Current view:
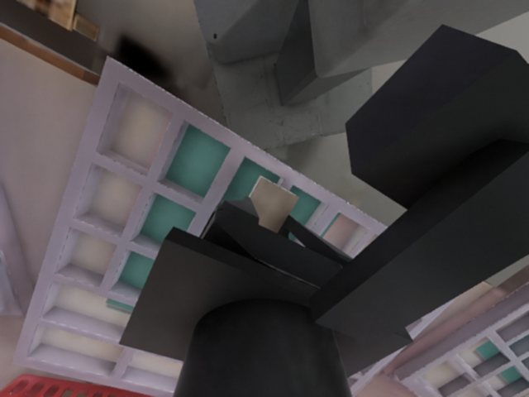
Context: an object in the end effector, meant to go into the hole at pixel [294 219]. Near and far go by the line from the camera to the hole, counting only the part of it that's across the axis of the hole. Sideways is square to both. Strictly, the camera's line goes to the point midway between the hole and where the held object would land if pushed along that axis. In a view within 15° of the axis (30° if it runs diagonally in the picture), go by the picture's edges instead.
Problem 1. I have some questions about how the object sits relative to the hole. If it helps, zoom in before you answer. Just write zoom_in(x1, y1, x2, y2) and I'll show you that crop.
zoom_in(160, 100, 350, 290)
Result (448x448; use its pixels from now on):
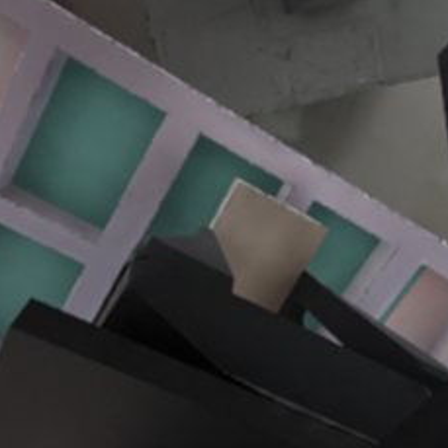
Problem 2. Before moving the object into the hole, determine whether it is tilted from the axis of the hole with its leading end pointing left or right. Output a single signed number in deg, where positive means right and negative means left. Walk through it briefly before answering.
Leading end at (245, 260)
10 mm back along its center line: (249, 268)
If it were straight, that would be at (247, 271)
The difference has a component of 2.5 px right
At about 2.77 px/mm, that's 2.5 / 2.77 = 0.9 mm
Its back end leans asin(0.9 / 10) = 5° that way, so its leading end points left
Answer: -5
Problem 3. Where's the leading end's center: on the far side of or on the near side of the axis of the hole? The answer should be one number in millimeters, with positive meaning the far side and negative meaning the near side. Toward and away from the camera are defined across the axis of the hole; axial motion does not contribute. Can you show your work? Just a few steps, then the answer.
Leading end at (245, 260), hole at (317, 281)
Gap along the axis ≈ 5.5 mm
Pushed straight in, it lands at (244, 255)
Its miss has a component of 49.8 px to the near side
Scale that way ≈ 2.26 px/mm
Offset = 49.8 / 2.26 = 22.0 mm
Answer: -22.0
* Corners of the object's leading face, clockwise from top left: (236, 177), (320, 223), (253, 336), (169, 297)
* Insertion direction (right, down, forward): [-0.07, -0.32, 0.94]
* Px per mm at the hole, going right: 2.5
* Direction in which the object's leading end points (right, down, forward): [-0.14, -0.24, 0.96]
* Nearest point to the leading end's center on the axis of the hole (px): (320, 287)
